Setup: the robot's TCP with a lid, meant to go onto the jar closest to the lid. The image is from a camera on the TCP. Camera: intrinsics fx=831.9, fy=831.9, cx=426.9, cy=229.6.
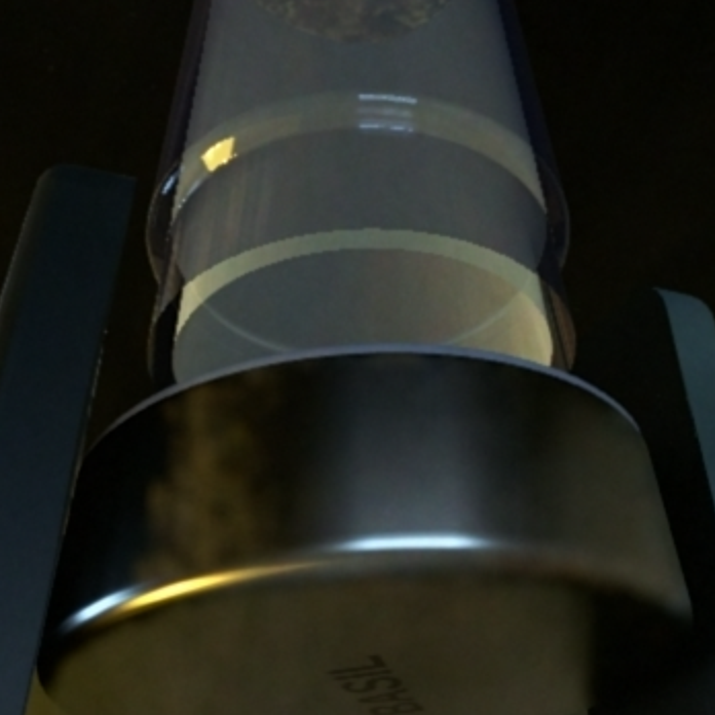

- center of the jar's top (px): (363,272)
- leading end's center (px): (370,498)
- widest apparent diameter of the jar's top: 414 px
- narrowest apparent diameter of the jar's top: 267 px
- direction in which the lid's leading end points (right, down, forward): [-0.08, -0.74, 0.67]
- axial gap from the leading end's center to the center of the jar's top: 25.6 mm
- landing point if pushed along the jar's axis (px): (363,258)
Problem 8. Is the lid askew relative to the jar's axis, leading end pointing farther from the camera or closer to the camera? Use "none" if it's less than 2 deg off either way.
none
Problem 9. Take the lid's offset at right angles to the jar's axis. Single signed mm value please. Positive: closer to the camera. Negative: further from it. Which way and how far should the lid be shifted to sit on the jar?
-2.3
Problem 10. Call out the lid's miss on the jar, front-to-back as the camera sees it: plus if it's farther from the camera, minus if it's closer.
-2.3 mm
